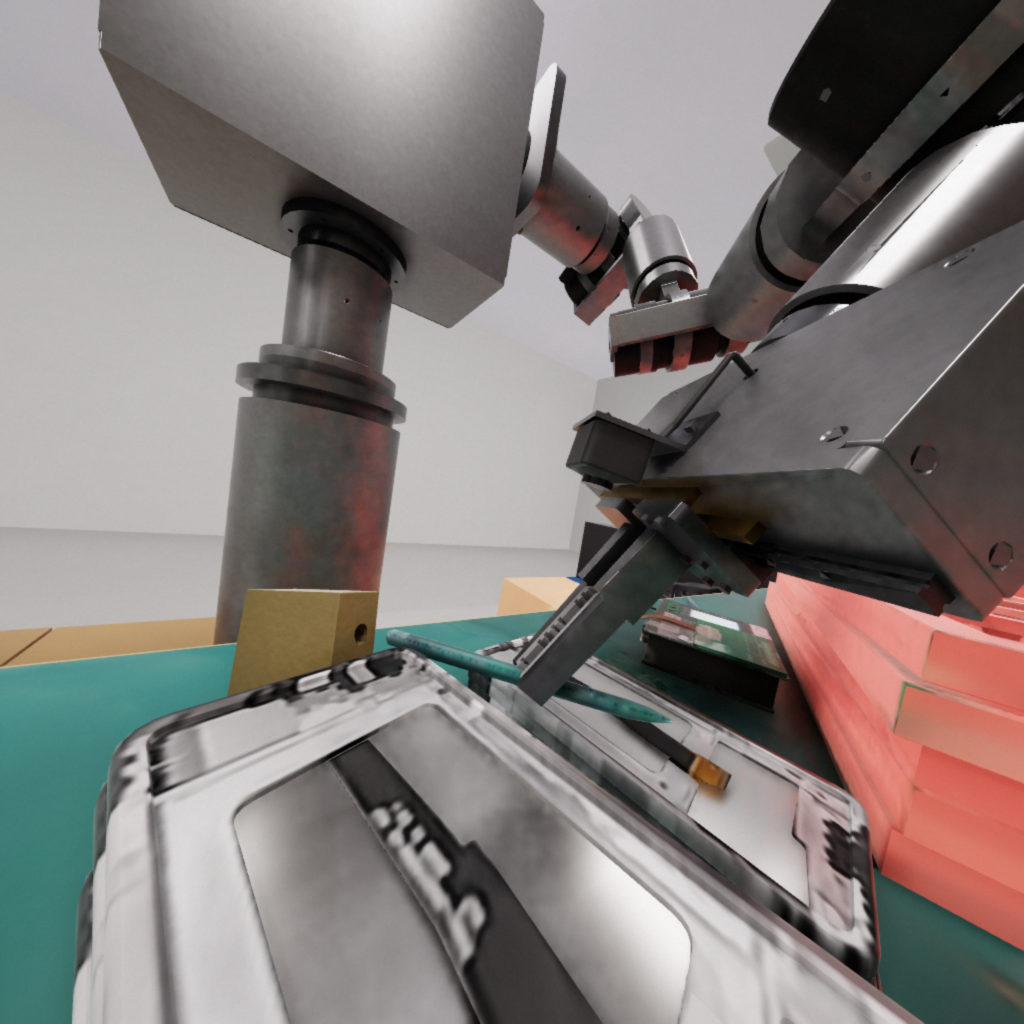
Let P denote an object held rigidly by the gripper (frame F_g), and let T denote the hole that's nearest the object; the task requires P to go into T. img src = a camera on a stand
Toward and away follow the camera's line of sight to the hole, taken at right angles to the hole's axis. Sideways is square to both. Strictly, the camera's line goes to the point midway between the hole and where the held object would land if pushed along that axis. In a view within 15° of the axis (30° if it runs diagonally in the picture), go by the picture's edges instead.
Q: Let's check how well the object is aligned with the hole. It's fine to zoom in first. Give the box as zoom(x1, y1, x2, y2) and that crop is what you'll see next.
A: zoom(310, 550, 470, 710)
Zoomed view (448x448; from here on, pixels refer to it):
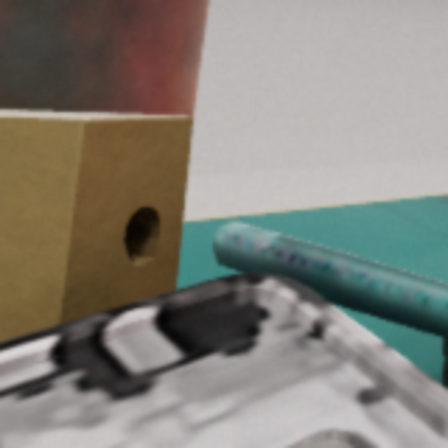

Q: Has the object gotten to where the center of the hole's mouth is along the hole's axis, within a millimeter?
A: No

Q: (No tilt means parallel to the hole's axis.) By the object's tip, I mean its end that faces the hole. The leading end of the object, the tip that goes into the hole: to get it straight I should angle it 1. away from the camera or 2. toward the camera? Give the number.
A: 1

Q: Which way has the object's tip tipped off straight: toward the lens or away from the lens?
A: Toward the lens, by 12°.

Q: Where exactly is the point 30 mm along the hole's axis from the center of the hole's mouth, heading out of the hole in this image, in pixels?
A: (315, 248)

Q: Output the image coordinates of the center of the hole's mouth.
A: (143, 235)

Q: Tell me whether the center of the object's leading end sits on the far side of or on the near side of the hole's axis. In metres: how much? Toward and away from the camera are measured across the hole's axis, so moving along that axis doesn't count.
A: Far side, 0.0048 m

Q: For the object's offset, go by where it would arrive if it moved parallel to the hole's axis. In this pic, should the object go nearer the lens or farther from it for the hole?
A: Nearer

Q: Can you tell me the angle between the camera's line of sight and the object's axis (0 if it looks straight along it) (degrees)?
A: 66°

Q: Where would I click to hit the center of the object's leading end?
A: (219, 240)

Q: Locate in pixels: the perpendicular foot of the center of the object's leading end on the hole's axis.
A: (199, 240)

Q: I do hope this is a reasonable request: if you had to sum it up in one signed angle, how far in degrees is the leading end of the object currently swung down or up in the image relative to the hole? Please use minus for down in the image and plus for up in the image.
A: +11°

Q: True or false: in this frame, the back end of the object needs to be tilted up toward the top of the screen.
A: True

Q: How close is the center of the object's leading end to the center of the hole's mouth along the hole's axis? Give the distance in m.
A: 0.0102 m

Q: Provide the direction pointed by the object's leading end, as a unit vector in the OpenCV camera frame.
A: [-0.96, -0.21, 0.17]

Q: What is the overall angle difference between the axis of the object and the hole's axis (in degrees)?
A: 16°
